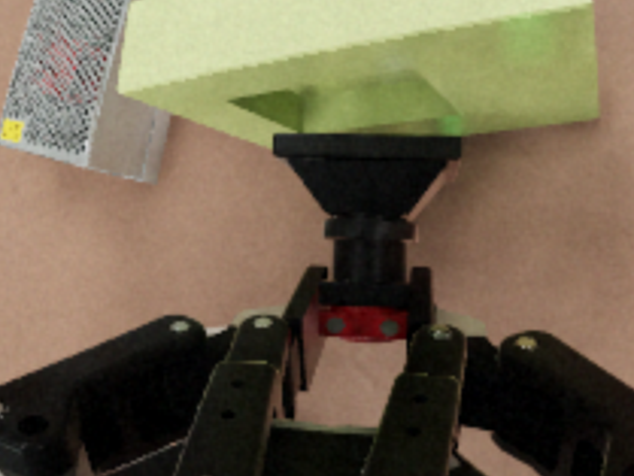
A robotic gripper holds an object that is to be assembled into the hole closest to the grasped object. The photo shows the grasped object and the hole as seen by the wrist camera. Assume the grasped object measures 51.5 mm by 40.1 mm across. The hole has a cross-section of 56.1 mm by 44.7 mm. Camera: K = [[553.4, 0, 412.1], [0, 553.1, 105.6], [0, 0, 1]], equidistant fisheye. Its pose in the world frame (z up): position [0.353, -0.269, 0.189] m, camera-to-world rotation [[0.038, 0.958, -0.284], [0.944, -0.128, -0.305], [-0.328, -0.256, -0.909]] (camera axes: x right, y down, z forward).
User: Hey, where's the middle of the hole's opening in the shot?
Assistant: (347,107)
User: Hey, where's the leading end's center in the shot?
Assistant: (372,148)
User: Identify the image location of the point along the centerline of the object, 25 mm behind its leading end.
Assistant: (369,231)
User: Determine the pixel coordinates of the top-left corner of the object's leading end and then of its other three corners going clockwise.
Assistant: (272,130), (462,133), (455,162), (304,159)
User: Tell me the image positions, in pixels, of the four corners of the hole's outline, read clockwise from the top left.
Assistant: (223,100), (414,68), (461,114), (302,134)
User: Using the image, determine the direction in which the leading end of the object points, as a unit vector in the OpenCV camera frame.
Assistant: [0.02, -0.96, 0.29]
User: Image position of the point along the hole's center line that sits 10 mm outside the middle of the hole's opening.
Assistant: (348,141)
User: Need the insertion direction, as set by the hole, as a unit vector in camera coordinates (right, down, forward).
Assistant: [-0.04, -0.96, 0.28]
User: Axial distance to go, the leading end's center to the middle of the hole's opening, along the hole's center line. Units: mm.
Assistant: 10.1 mm
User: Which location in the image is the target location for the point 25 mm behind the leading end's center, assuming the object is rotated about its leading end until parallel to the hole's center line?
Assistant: (374,231)
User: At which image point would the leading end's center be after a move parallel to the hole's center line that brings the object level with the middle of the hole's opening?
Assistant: (372,116)
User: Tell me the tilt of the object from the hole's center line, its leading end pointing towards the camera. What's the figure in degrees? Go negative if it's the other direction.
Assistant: 0
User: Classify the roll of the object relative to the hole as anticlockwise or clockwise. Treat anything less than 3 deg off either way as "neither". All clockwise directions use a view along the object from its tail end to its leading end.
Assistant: Clockwise
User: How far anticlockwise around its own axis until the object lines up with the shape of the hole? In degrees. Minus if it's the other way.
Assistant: +17
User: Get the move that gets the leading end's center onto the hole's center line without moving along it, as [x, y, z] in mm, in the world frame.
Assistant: [0.0, -2.7, 11.6]
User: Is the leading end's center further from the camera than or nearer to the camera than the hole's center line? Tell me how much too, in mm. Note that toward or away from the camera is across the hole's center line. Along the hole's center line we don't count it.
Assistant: Can't tell exactly from this view: somewhere between 1.0 mm further and 14.0 mm further. I'd look again from closer, or from another side.
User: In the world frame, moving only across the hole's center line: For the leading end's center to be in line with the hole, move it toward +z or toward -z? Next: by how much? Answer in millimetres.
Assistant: 11.6 mm +z
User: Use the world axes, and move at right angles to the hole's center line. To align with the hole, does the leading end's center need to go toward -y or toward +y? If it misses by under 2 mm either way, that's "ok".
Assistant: -y
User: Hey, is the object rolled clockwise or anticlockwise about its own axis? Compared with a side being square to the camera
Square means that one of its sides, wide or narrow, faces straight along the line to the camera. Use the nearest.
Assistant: Anticlockwise
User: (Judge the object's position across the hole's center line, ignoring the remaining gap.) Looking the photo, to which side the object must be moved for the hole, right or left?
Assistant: Left
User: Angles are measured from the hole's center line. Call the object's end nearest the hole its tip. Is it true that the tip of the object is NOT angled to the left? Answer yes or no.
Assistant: yes
